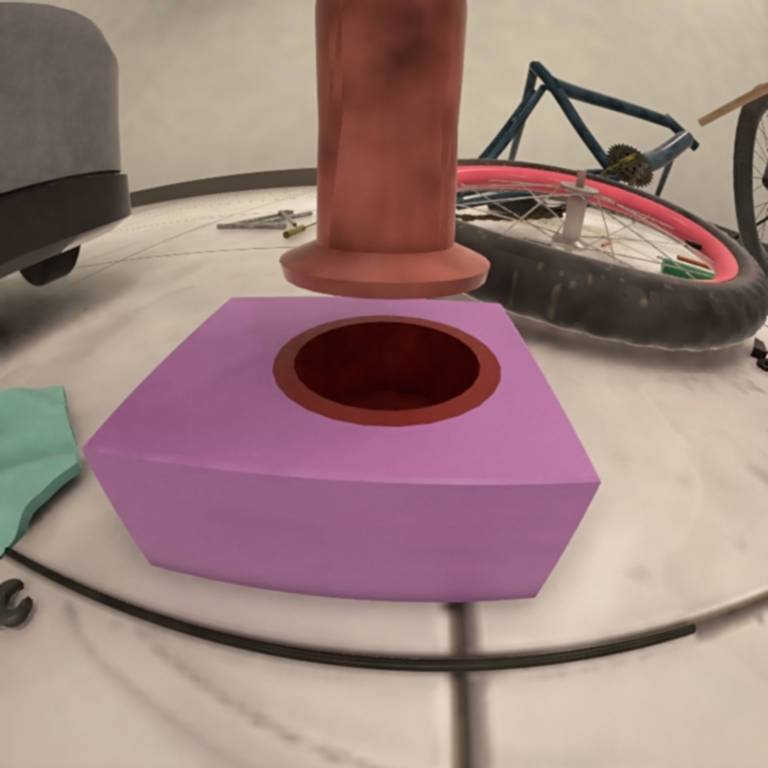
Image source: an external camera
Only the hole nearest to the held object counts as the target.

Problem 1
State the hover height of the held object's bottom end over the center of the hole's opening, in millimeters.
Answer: 22
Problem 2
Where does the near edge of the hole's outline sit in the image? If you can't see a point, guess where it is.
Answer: (386, 410)
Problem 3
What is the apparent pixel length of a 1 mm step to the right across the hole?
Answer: 4.2
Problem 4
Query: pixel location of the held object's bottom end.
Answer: (384, 267)
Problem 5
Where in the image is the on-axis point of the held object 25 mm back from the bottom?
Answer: (387, 147)
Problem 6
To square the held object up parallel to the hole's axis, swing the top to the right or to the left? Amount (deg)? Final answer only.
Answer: 0.4° left
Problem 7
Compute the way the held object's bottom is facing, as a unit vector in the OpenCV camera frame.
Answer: [-0.02, 0.86, 0.52]
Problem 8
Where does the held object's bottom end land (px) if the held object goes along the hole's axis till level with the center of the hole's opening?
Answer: (382, 360)
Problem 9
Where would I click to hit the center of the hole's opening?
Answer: (387, 356)
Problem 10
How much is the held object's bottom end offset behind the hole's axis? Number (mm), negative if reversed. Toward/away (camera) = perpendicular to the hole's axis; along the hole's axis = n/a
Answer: -2
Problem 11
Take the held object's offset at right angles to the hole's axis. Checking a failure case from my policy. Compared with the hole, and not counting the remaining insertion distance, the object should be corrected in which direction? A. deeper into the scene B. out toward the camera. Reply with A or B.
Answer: A
